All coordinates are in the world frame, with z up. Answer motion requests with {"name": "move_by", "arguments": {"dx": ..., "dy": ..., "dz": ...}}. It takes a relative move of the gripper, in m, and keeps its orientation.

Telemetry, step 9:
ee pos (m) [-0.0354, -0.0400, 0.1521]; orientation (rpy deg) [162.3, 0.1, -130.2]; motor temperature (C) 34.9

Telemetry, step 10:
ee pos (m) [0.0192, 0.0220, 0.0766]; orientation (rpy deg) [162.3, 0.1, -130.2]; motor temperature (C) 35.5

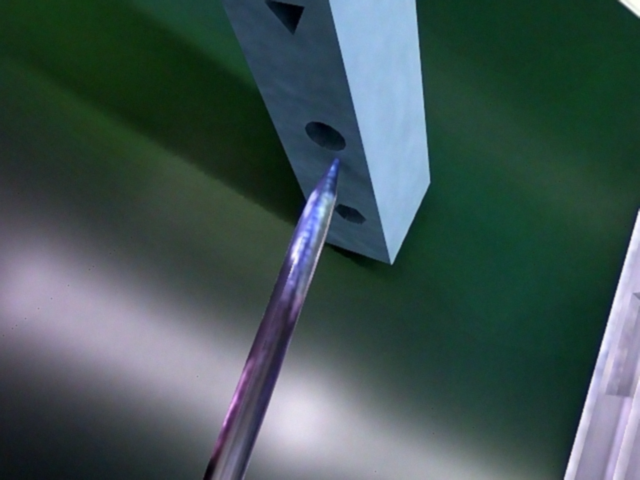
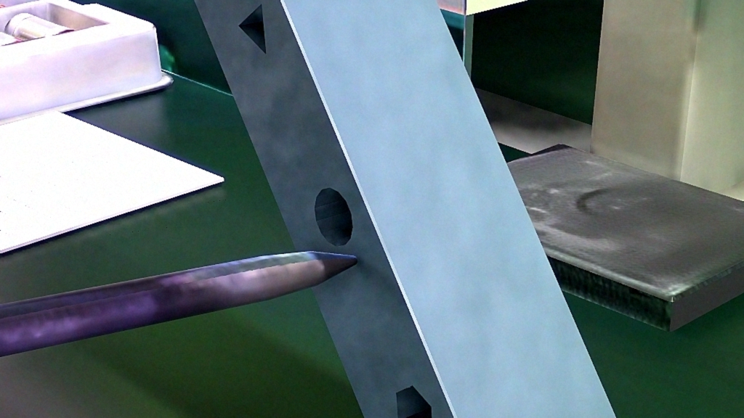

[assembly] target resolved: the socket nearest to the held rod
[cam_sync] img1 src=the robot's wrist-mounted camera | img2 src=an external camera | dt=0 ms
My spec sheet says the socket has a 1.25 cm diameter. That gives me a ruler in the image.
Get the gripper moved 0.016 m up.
{"name": "move_by", "arguments": {"dx": 0.0000, "dy": 0.0000, "dz": 0.0160}}
